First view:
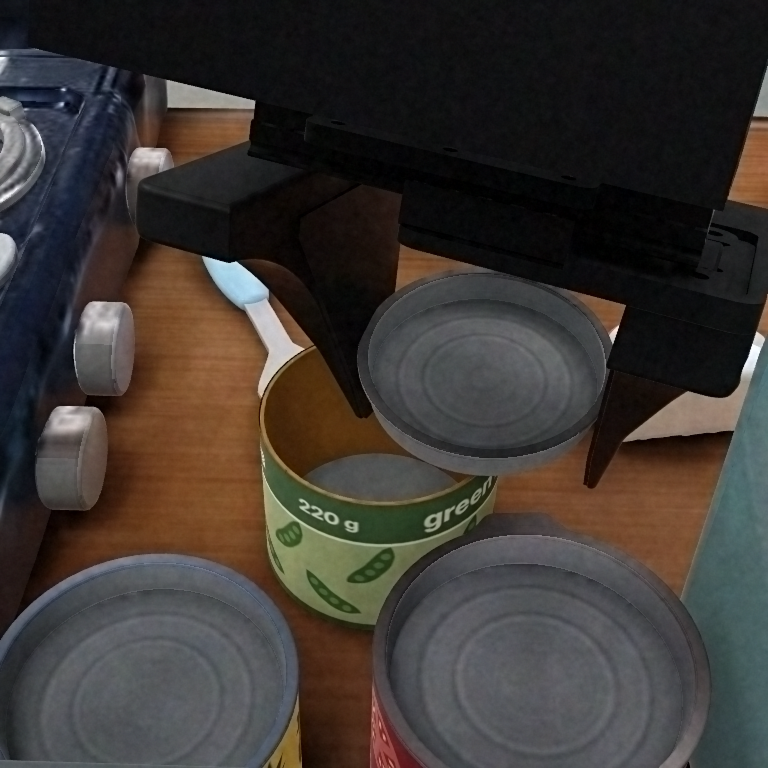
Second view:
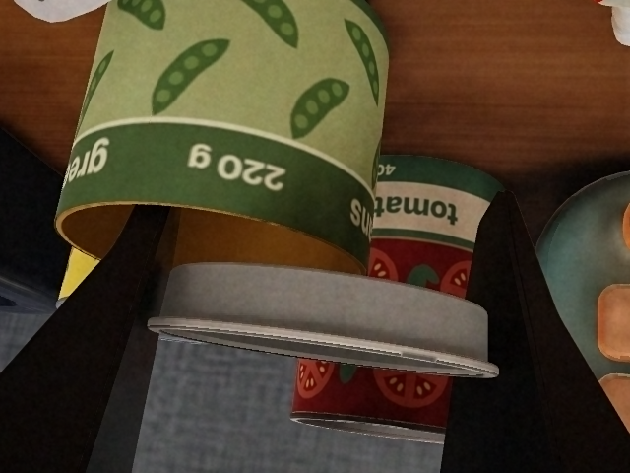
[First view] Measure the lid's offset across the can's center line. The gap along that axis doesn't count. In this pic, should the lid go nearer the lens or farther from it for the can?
Nearer
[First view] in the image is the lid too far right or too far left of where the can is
too far right
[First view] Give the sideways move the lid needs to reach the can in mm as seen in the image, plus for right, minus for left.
-25 mm
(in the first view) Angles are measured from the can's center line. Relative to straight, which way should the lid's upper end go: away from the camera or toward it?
Its upper end should go away from the camera.
